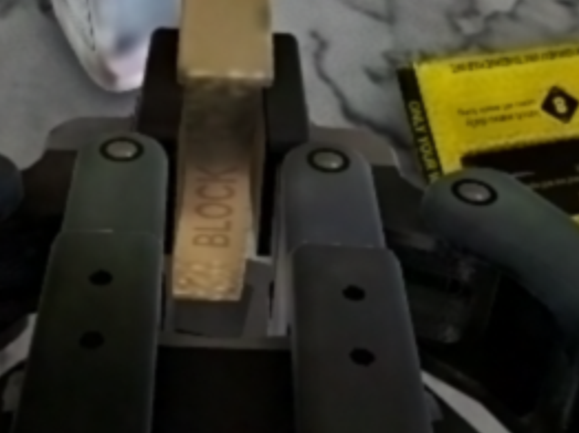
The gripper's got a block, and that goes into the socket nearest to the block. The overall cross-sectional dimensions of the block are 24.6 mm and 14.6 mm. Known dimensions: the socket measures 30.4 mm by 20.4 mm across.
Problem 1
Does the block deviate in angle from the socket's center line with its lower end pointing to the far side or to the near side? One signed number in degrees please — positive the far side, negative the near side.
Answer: 0

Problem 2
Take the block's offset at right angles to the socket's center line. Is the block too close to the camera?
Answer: No.

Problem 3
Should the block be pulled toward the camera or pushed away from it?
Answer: pulled

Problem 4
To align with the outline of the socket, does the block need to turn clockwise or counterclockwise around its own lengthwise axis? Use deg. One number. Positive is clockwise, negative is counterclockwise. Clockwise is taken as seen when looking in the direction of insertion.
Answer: 13

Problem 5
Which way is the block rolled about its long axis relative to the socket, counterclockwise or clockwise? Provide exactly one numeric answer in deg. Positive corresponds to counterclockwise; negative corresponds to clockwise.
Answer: 13

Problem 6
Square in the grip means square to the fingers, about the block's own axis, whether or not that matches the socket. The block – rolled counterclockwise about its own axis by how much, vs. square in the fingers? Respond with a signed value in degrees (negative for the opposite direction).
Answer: 1

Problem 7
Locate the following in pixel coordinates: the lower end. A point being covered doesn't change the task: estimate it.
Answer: [207, 250]

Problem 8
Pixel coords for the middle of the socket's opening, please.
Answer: [201, 329]

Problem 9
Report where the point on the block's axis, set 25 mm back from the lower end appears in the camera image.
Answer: [212, 189]

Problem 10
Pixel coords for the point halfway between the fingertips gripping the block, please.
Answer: [221, 81]

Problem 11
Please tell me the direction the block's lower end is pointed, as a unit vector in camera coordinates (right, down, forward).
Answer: [-0.04, 0.59, 0.81]

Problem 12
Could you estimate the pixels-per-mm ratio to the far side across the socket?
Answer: 3.7

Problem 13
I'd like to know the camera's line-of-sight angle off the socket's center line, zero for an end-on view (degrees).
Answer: 25

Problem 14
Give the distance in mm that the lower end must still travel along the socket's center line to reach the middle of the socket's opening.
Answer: 34 mm

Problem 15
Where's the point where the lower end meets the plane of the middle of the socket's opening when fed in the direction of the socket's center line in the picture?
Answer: [201, 317]

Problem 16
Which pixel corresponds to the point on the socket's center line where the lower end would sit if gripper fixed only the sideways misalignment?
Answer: [206, 263]

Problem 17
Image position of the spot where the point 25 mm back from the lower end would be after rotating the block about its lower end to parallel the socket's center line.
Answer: [212, 189]
